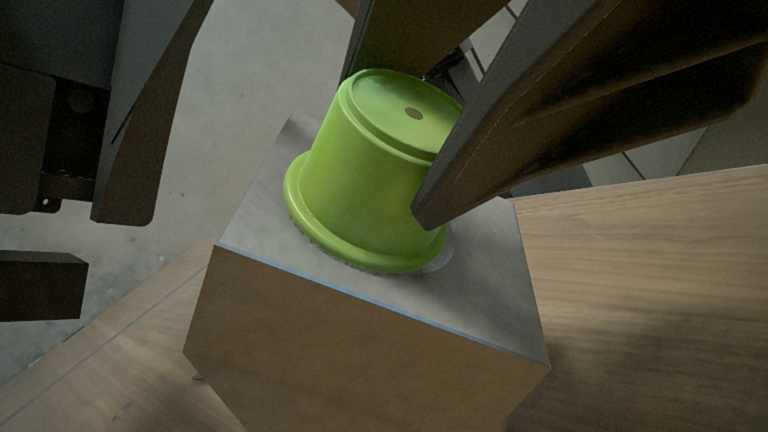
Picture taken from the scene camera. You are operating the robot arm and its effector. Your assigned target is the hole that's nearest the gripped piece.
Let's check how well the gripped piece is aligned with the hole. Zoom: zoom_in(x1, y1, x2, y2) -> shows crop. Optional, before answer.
zoom_in(140, 20, 540, 420)
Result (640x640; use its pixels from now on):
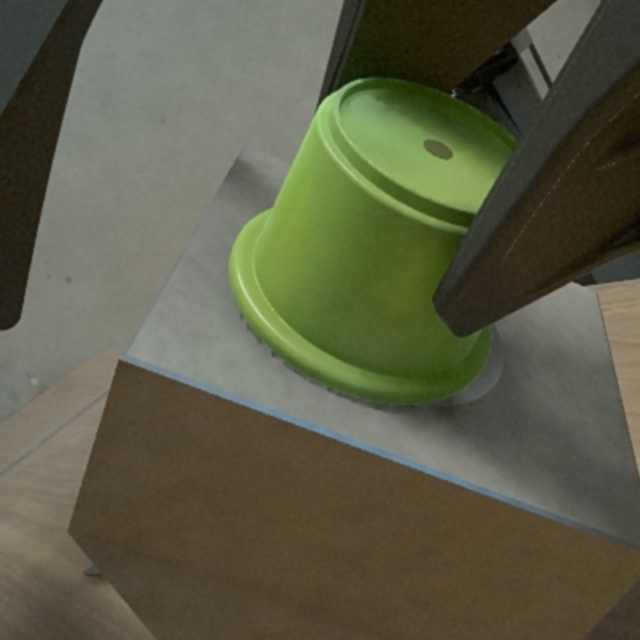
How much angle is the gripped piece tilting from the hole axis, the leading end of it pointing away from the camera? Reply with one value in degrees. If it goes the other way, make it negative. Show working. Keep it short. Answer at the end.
If it were straight, the gripped piece would be seen about 58° from end-on
It's seen about 52° from end-on
Its tail end leans 58 - 52 = 6° toward the camera, so its leading end points away from the camera
=> 6
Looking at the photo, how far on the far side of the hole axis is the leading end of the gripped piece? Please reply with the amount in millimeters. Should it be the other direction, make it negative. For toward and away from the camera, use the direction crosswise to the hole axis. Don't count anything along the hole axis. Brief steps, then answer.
Leading end at (362, 299), hole at (380, 305)
Gap along the axis ≈ 2.3 mm
Pushed straight in, it lands at (358, 308)
Its miss has a component of 12.5 px toward the camera
Scale that way ≈ 2.88 px/mm
Offset = 12.5 / 2.88 = 4.3 mm
=> -4.3
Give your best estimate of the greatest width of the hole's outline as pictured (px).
278
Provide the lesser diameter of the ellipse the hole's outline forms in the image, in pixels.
149
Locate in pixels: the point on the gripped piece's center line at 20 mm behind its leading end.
(404, 216)
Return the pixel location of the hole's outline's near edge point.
(343, 383)
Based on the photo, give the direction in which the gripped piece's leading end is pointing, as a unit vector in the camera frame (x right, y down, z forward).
[-0.37, 0.70, 0.61]
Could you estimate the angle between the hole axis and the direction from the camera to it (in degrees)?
58
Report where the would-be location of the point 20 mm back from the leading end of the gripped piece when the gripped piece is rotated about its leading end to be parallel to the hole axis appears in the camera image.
(406, 211)
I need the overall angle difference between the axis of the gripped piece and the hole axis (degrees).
5
